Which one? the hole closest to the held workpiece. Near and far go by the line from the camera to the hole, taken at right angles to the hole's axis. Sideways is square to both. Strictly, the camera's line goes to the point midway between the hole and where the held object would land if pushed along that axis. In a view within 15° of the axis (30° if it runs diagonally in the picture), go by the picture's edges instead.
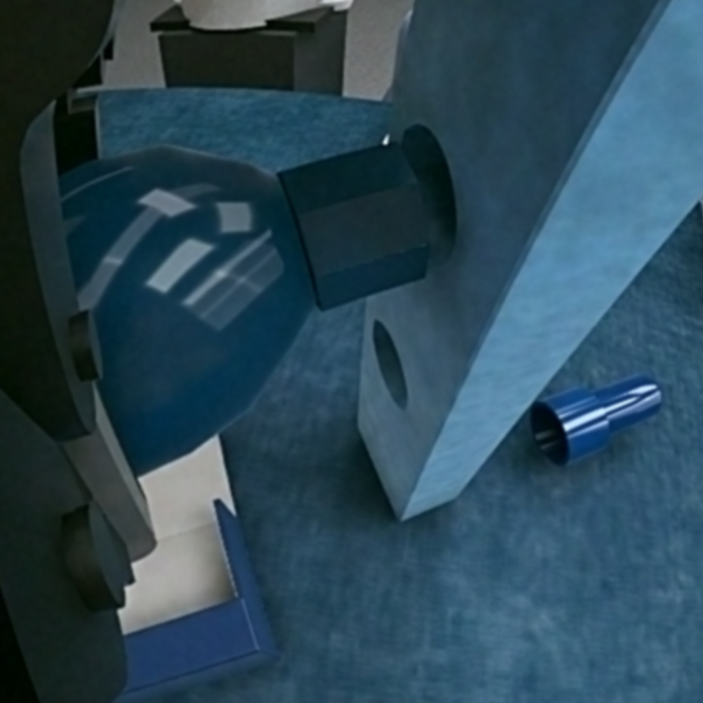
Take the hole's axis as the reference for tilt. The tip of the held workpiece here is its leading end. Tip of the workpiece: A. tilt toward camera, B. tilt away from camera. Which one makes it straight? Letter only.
B
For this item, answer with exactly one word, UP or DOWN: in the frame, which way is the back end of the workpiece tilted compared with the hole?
DOWN
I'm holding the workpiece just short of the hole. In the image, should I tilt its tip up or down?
Down
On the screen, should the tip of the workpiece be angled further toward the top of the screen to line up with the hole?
No
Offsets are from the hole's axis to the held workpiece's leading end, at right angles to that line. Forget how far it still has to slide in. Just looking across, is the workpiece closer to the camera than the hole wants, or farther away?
closer
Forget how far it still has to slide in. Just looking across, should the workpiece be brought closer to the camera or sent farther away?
farther away
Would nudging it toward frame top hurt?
No
